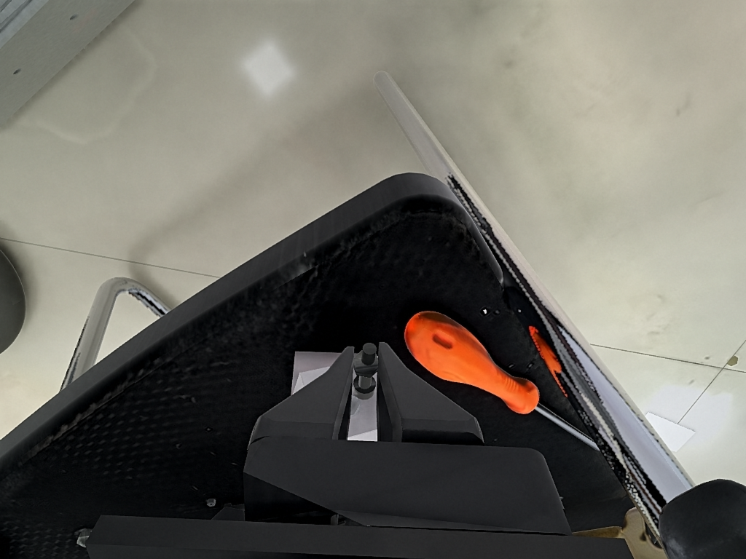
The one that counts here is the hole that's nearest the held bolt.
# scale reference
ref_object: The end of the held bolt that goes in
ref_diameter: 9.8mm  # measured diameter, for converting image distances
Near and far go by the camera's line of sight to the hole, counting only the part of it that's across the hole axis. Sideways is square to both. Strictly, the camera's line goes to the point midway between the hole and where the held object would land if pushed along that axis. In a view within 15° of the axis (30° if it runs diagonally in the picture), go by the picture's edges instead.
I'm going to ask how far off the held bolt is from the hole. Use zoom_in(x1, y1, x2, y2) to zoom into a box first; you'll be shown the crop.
zoom_in(300, 340, 430, 470)
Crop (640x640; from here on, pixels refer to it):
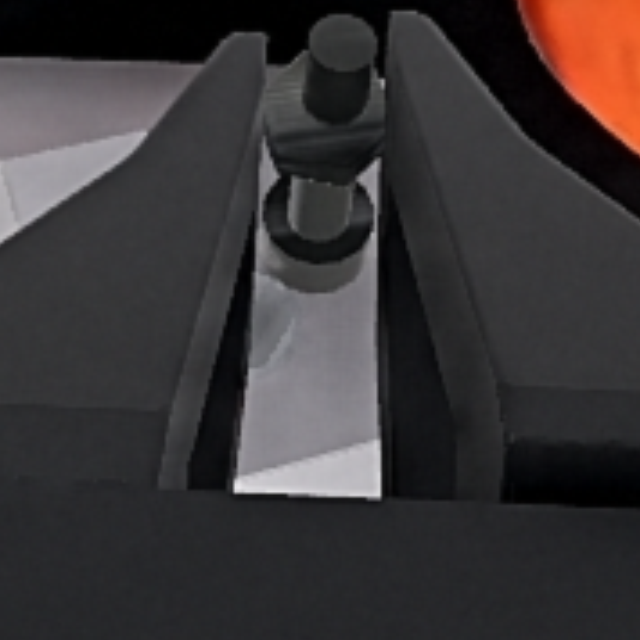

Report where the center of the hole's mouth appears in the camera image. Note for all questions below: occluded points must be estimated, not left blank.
(241, 317)

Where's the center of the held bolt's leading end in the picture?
(313, 248)

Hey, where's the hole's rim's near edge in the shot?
(215, 362)

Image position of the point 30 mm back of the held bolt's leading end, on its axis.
(339, 61)

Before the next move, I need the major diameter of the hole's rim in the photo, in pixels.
108 px

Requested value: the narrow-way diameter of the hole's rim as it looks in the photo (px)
98 px

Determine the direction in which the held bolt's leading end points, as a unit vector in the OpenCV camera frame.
[-0.08, 0.66, 0.75]

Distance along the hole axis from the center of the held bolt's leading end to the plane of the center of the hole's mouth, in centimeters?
2.11 cm

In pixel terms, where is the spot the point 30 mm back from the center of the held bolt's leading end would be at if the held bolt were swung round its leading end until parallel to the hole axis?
(408, 83)

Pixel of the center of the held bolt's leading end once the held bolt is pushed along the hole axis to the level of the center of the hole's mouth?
(258, 343)

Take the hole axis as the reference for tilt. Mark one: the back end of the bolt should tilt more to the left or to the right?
right

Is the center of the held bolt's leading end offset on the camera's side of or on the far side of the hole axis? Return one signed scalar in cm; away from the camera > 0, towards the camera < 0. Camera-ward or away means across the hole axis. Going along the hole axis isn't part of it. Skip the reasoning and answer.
-0.14

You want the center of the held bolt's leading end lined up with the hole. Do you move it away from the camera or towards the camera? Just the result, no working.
Away

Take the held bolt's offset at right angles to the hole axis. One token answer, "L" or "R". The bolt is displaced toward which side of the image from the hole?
R

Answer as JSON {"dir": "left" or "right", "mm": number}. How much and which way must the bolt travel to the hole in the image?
{"dir": "left", "mm": 2.6}
